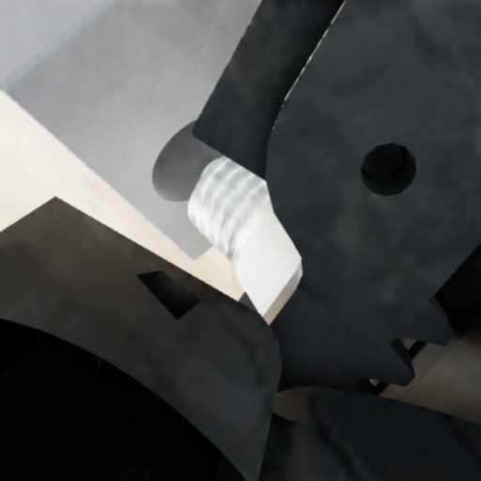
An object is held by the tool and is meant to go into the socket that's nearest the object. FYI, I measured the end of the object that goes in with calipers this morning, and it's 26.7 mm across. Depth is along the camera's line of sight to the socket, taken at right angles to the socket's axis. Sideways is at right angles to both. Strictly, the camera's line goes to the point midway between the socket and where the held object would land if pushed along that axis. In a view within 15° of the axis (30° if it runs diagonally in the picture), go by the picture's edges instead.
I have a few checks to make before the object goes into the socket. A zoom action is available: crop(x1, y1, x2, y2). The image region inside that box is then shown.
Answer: crop(70, 80, 290, 300)
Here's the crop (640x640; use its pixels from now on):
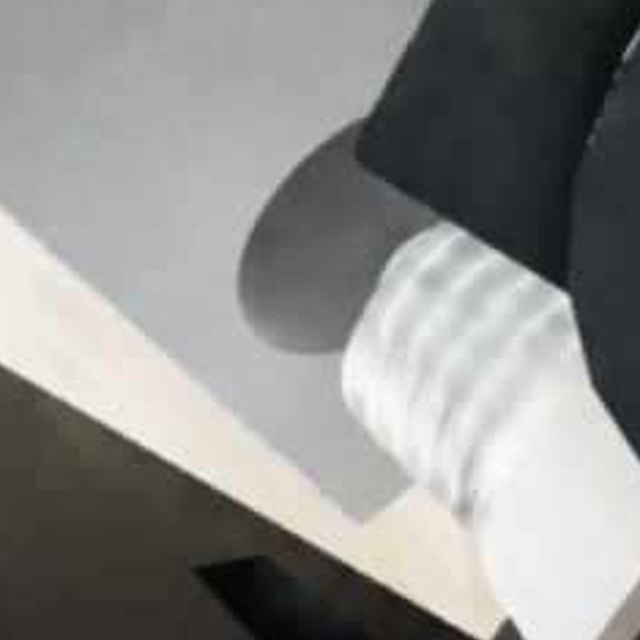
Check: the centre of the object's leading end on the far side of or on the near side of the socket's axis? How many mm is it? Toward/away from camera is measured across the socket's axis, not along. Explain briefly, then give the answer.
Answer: Leading end at (408, 262), socket at (382, 232)
Gap along the axis ≈ 1.0 mm
Pushed straight in, it lands at (402, 255)
Its miss has a component of 30.7 px to the far side
Scale that way ≈ 6.59 px/mm
Offset = 30.7 / 6.59 = 4.7 mm
Answer: 4.7 mm to the far side
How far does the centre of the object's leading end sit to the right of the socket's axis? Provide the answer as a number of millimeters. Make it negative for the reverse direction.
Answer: 0.1
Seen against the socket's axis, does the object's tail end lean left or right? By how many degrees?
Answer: 6° right
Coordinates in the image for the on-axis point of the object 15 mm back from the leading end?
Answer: (518, 362)
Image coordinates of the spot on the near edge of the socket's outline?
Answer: (312, 151)
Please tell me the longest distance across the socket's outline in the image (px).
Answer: 327
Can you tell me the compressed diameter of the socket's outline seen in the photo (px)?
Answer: 193
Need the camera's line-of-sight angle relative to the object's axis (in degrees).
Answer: 57
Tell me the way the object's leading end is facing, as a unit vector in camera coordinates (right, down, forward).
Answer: [-0.65, -0.63, 0.43]
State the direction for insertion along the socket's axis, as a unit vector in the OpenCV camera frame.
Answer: [-0.57, -0.70, 0.44]
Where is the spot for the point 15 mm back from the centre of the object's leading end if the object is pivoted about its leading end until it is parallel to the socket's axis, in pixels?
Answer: (503, 375)
